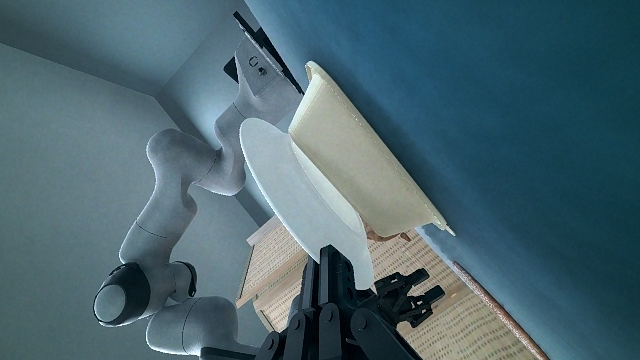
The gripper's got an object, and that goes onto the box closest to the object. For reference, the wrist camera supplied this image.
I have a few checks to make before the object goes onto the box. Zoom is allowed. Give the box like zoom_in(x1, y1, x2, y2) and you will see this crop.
zoom_in(230, 80, 410, 260)
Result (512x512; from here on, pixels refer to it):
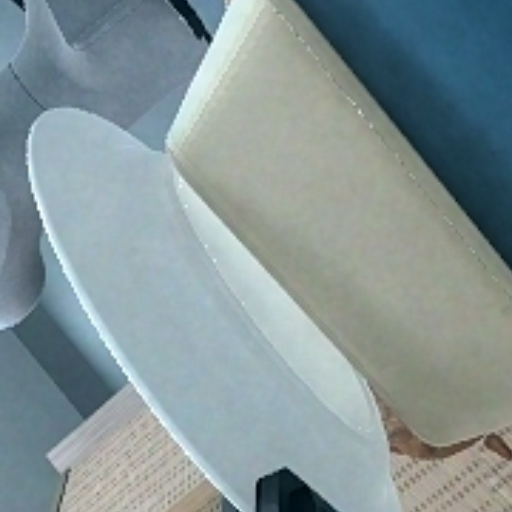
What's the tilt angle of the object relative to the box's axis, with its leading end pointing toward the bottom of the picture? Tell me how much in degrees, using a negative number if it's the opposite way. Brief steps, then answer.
Leading end at (283, 295)
20 mm back along its center line: (243, 325)
If it were straight, that would be at (245, 328)
The difference has a component of 3.3 px toward the top of the picture
At about 2.56 px/mm, that's 3.3 / 2.56 = 1.3 mm
Its rear end leans asin(1.3 / 20) = 4° that way, so its leading end points toward the bottom of the picture
So: 4
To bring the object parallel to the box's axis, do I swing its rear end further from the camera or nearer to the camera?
Nearer
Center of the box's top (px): (297, 287)
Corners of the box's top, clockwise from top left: (158, 154), (188, 151), (385, 371), (435, 459)
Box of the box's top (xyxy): [158, 151, 435, 459]
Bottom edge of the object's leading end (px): (385, 431)
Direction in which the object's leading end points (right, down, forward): [0.78, -0.59, -0.21]
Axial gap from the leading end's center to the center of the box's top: 6.1 mm
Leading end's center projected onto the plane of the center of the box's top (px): (295, 285)
